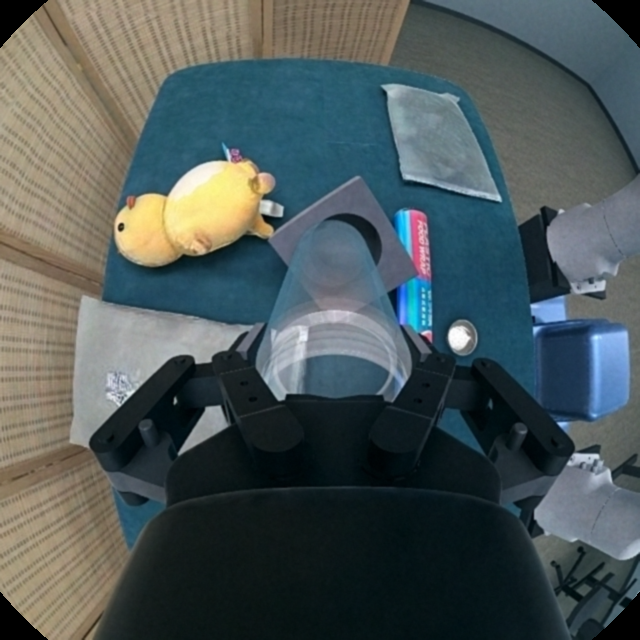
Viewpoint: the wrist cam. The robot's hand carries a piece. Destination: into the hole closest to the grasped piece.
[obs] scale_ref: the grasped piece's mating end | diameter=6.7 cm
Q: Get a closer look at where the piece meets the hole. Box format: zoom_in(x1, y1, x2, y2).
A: zoom_in(180, 150, 450, 420)
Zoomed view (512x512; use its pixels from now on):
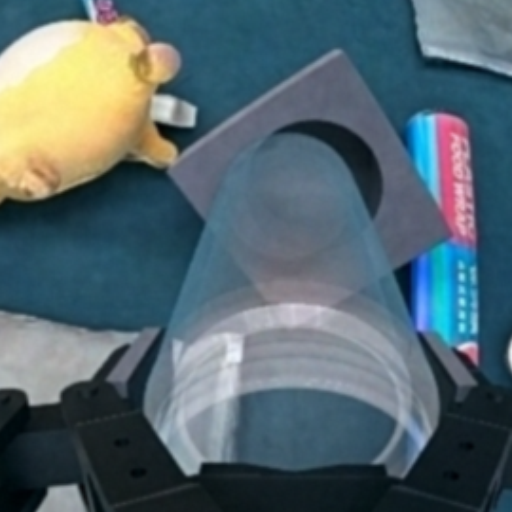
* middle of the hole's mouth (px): (313, 188)
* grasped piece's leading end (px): (288, 196)
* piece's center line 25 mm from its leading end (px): (288, 212)
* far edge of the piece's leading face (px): (292, 256)
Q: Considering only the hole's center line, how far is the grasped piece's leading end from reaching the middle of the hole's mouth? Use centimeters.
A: Unclear at this size: probably 0.00 to 0.70 cm. A closer look would settle it.
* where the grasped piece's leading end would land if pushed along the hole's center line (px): (288, 194)
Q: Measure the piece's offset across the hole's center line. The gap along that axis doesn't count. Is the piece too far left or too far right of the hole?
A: left
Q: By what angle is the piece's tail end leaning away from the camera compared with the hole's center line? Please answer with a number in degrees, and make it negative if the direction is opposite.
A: 1
